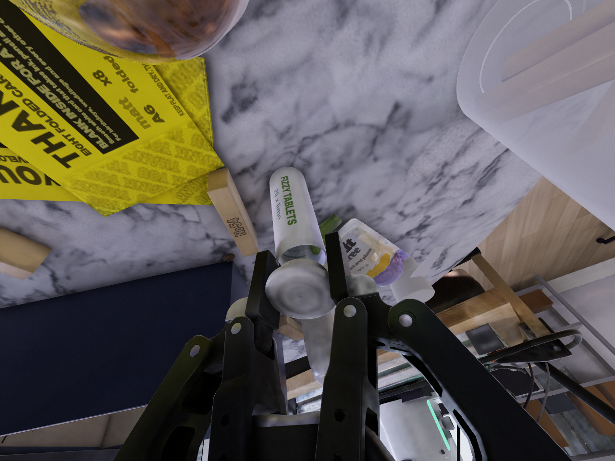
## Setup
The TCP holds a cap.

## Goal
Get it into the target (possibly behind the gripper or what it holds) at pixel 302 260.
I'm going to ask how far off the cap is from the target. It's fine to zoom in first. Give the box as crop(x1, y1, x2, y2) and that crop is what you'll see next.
crop(230, 180, 350, 300)
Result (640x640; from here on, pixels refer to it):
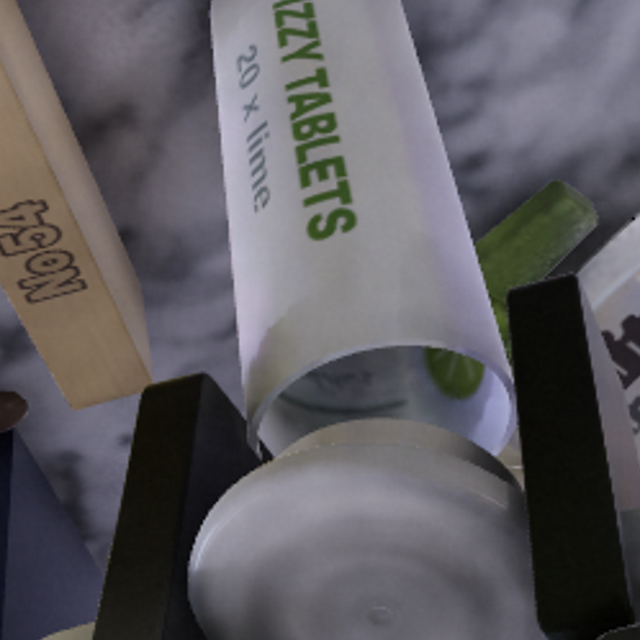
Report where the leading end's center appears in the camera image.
(392, 531)
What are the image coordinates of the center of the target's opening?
(385, 429)
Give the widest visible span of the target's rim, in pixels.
257
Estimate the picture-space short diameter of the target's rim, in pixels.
153
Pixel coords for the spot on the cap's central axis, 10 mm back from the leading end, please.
(381, 608)
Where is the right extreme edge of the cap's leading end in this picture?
(535, 524)
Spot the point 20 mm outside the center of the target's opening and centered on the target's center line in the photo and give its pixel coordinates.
(417, 591)
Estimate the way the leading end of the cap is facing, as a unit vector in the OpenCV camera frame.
[0.09, -0.51, 0.85]
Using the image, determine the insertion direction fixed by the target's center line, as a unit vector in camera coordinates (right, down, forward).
[-0.17, -0.70, 0.69]
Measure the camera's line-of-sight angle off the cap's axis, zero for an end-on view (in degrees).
43.4
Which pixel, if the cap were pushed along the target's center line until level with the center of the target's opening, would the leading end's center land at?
(368, 399)
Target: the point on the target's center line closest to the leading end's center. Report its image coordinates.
(411, 559)
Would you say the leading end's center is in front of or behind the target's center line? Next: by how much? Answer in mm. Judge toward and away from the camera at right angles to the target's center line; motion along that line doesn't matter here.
5.9 mm in front
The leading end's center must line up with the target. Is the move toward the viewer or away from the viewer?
away
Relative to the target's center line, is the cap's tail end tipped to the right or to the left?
left
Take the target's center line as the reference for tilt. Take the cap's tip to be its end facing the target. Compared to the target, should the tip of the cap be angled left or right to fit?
Left.
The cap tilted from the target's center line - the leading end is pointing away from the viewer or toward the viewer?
away
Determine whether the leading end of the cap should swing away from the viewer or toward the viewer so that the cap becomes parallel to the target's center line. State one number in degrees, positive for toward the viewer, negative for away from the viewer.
+16.2
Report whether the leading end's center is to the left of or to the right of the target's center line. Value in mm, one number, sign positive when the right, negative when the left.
-1.2
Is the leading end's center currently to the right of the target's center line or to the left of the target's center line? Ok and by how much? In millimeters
1.2 mm left
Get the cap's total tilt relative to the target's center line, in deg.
20.7
